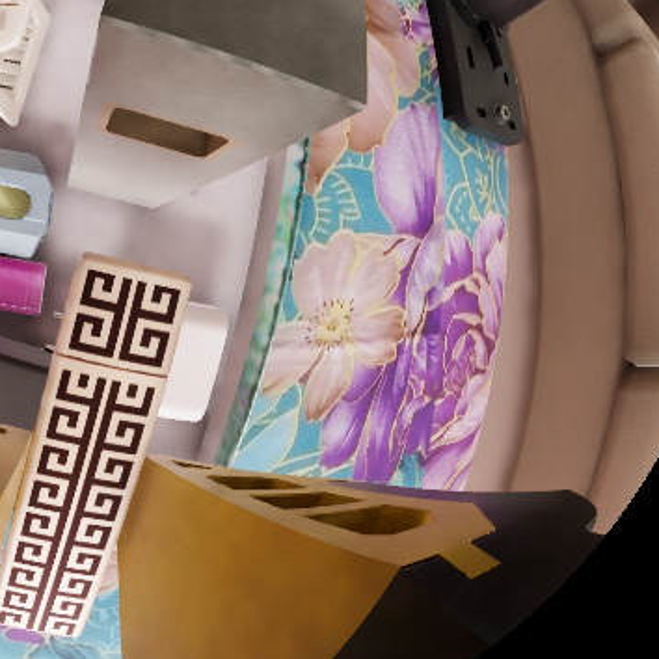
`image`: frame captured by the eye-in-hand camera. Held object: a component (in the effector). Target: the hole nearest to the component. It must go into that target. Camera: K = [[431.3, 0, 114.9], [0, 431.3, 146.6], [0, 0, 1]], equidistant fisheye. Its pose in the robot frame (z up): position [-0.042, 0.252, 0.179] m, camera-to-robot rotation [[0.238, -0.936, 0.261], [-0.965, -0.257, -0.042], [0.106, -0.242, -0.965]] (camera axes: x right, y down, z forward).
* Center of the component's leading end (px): (135, 262)
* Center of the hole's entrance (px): (164, 135)
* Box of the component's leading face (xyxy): [82, 249, 196, 276]
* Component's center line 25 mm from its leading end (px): (98, 403)
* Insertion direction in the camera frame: [0.24, -0.94, 0.26]
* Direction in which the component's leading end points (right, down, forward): [0.24, -0.94, 0.25]
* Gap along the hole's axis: 23.8 mm
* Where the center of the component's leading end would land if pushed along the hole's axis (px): (166, 128)
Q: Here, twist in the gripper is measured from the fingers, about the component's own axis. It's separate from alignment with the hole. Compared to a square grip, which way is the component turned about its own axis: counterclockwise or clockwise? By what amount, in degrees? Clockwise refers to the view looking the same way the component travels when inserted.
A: 1° counterclockwise
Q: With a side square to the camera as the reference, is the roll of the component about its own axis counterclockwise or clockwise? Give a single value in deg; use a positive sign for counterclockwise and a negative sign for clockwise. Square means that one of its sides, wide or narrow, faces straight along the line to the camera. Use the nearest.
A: -8
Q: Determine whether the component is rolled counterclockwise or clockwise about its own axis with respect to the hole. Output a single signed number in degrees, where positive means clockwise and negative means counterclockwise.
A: -3
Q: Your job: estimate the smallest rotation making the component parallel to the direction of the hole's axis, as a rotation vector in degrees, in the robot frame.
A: [0, 0, 0]
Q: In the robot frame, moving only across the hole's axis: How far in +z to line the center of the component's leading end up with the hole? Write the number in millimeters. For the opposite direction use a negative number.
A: -3.8
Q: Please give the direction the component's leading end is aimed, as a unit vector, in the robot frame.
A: [1.00, 0.00, 0.01]
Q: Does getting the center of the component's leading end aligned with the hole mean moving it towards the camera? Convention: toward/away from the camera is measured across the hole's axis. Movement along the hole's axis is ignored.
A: No
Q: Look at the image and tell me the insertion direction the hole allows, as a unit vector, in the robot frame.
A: [1.00, 0.00, 0.00]
